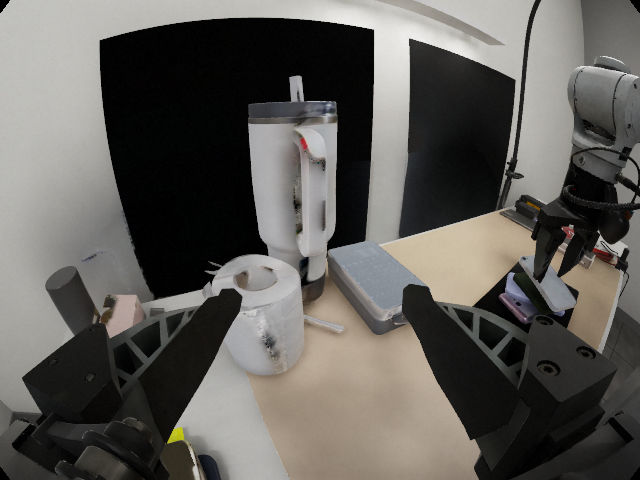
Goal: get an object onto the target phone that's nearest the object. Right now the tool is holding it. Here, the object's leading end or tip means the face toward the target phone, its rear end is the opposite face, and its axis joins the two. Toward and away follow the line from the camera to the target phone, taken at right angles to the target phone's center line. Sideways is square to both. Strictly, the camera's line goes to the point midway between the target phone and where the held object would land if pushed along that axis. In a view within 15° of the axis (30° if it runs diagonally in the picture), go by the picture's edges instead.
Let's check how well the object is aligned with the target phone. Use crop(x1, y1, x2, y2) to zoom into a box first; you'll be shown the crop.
crop(450, 220, 580, 350)
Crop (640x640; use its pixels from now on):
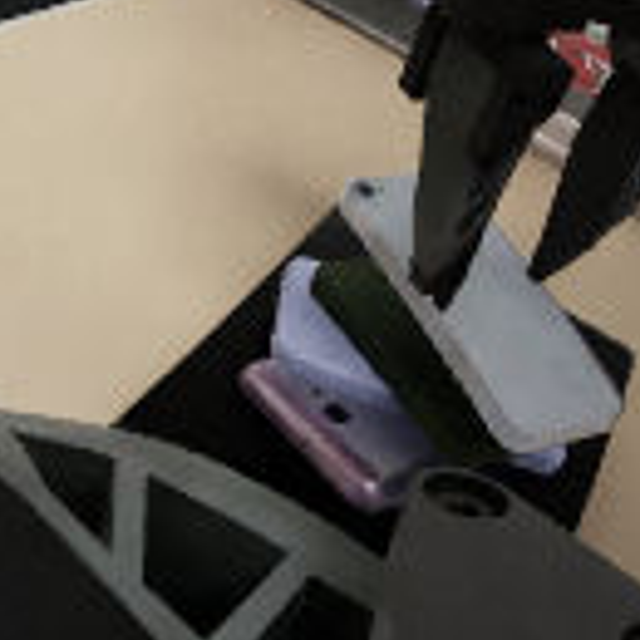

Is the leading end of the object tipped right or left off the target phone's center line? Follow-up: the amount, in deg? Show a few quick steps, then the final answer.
Leading end at [476, 308]
10 mm back along its center line: [490, 284]
If it were straight, that would be at [488, 281]
The difference has a component of 2.8 px right
At about 2.97 px/mm, that's 2.8 / 2.97 = 0.9 mm
Its rear end leans asin(0.9 / 10) = 5° that way, so its leading end points left
Answer: Left, 5°

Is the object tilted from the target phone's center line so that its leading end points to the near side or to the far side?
Far side

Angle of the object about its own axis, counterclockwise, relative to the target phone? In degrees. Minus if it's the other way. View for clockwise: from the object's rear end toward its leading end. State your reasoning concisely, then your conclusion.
Across its leading end, its midline runs from [389, 192] to [567, 443]
Matched to the target phone, that would run from [388, 192] to [568, 442]
So it's rolled about 0°
Answer: 0

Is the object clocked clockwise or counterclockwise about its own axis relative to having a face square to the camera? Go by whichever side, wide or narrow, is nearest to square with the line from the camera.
Clockwise

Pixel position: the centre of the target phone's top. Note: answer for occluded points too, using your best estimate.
[448, 338]

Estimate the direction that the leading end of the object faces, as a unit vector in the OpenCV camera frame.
[0.01, 0.81, 0.59]

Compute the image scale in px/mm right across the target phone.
2.8

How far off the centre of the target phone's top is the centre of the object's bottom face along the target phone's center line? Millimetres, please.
23.0 mm

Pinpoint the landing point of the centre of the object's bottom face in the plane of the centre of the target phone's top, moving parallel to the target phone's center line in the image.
[447, 367]
